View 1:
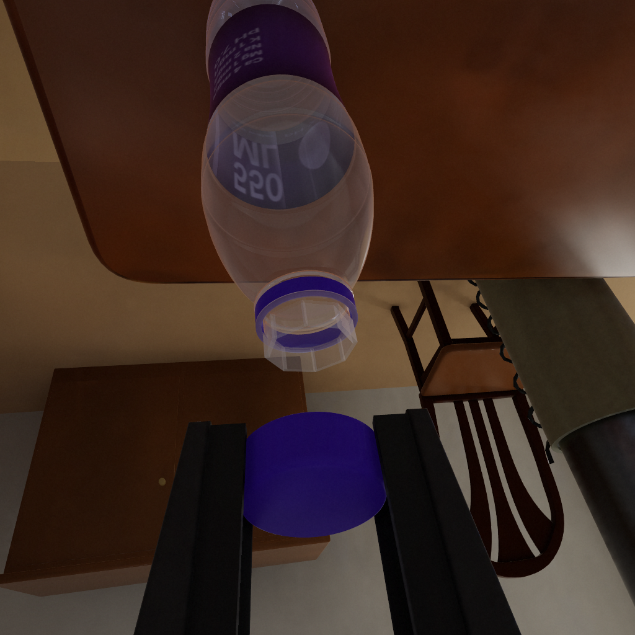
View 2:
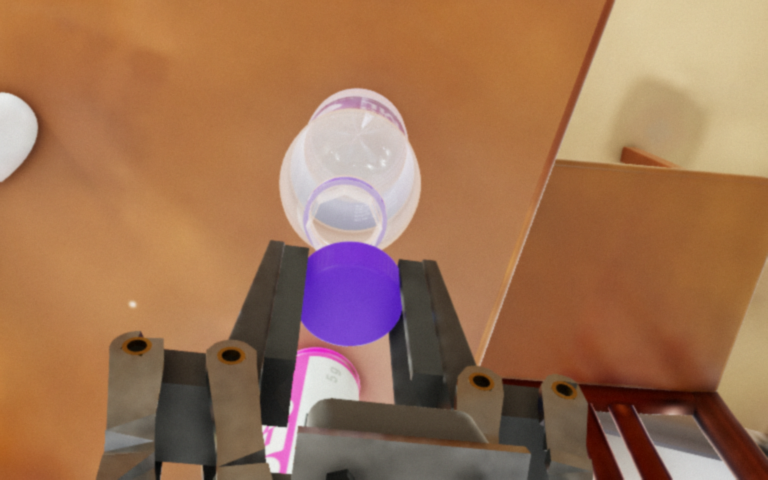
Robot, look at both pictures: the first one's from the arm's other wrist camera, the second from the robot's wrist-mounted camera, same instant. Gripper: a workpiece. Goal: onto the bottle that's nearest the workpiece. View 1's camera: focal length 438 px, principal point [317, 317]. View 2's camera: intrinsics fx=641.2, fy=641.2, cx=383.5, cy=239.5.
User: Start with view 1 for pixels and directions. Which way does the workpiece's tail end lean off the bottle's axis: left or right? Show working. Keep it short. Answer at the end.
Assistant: Leading end at [310, 456]
10 mm back along its center line: [313, 496]
If it were straight, that would be at [316, 501]
The difference has a component of 1.7 px left
At about 4.63 px/mm, that's 1.7 / 4.63 = 0.4 mm
Its tail end leans asin(0.4 / 10) = 2° that way, so its leading end points right
=> left
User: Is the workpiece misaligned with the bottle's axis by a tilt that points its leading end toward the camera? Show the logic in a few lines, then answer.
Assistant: If it were straight, the workpiece would be seen about 72° from end-on
It's seen about 57° from end-on
Its tail end leans 72 - 57 = 15° toward the camera, so its leading end points away from the camera
=> no
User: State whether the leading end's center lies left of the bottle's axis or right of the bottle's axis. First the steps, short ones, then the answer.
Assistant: Leading end at [310, 456], bottle at [311, 349]
Gap along the axis ≈ 33.6 mm
Pushed straight on, it lands at [295, 336]
Its miss has a component of 13.4 px left
Scale that way ≈ 3.52 px/mm
Offset = 13.4 / 3.52 = 3.8 mm
=> left
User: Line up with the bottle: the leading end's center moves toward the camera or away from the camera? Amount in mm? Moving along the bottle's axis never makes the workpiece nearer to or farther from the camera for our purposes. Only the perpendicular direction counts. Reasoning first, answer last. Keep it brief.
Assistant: View 1: leading end at [310, 456], bottle at [311, 349]
View 2: leading end at [349, 284], bottle at [344, 228]
Let g be the gap along the axis, d the offset away from view 1's camera, and s the offset to the right in view 1
s ≈ -3.8 mm
In view 1 it looks 24.3 mm out along the axis: 0.85 g + 0.52 d + 0.01 s = 24.3
In view 2 it looks 17.3 mm out along the axis: 0.29 g - 0.95 d + 0.07 s = 17.3
Solving: g = 33.7 mm, d = -8.2 mm
=> away, 8.2 mm
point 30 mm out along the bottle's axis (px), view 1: [325, 450]
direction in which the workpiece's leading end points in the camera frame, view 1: [-0.08, -0.63, 0.77]
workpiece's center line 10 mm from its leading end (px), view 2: [349, 304]
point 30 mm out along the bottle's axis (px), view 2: [340, 255]
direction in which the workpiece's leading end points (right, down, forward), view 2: [-0.03, -0.54, 0.84]
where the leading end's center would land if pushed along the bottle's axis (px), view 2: [353, 250]
